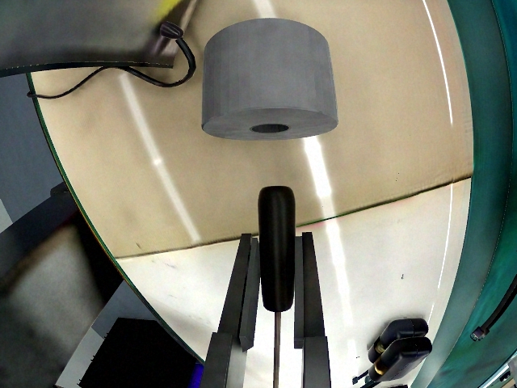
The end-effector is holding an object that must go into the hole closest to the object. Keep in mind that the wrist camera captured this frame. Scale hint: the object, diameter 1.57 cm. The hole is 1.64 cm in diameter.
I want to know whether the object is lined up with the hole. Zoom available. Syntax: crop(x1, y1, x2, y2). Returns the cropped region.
crop(100, 88, 400, 388)
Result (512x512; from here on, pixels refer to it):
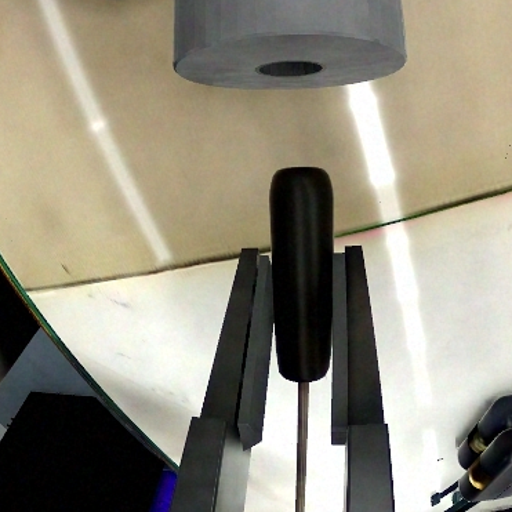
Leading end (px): (300, 168)
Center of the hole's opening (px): (290, 69)
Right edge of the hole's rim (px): (322, 68)
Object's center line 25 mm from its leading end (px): (302, 270)
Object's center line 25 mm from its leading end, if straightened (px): (302, 268)
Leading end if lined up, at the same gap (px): (294, 167)
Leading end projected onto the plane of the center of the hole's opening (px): (296, 64)
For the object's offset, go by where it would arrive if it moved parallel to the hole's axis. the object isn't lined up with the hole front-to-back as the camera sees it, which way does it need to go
back, away from the camera
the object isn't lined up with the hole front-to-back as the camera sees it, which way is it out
forward, toward the camera
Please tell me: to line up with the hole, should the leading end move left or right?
Left
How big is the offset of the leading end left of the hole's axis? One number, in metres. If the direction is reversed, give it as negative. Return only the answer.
-0.0015
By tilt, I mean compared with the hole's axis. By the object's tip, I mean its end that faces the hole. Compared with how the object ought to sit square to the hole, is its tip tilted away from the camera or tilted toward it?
Away from the camera
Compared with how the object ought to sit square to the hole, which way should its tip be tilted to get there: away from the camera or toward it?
Toward it
